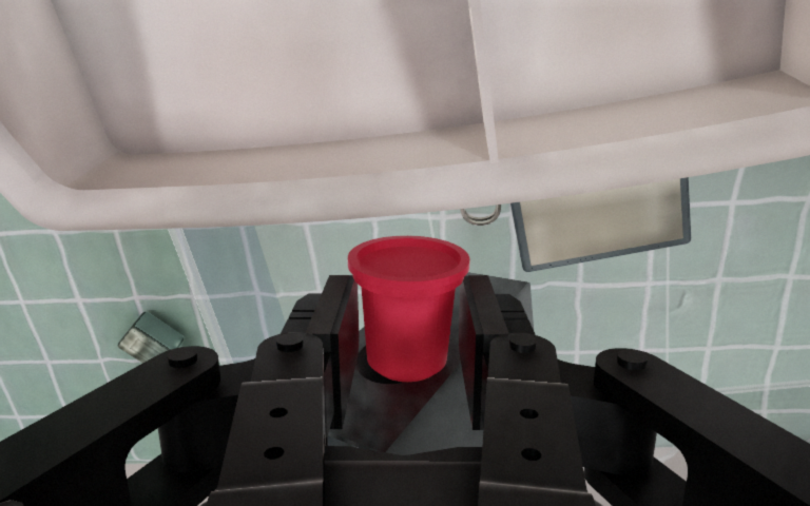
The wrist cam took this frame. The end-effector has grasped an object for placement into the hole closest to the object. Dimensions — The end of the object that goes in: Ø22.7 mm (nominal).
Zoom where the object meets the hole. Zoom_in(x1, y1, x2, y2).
zoom_in(310, 240, 540, 470)
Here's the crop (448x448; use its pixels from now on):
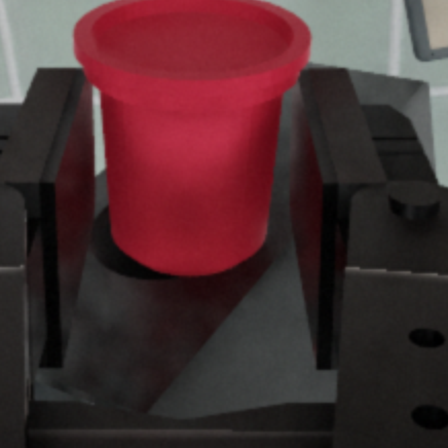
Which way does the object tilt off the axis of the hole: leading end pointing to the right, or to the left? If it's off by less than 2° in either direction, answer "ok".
left
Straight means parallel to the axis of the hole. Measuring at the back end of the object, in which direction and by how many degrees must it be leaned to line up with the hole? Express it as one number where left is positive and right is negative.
+10°
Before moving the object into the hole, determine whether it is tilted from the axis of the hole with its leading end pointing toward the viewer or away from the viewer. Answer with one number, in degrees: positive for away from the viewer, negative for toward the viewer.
-4
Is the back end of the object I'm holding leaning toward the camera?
No.
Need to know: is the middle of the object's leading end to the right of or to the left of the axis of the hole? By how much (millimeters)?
right, 1.6 mm
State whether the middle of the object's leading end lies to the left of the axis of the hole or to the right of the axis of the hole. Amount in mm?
right, 1.6 mm
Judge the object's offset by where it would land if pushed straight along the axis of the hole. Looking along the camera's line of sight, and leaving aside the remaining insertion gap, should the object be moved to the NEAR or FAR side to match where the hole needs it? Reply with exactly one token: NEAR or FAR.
FAR
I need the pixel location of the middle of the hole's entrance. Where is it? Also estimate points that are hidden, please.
[173, 224]
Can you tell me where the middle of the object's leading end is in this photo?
[188, 241]
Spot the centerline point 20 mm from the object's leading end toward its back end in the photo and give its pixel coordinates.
[190, 106]
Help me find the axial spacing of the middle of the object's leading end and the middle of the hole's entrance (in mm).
2.0 mm
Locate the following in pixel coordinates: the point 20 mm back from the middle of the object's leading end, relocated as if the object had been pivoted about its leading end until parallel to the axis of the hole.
[163, 114]
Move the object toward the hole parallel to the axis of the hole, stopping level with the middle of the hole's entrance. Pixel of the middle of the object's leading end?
[190, 252]
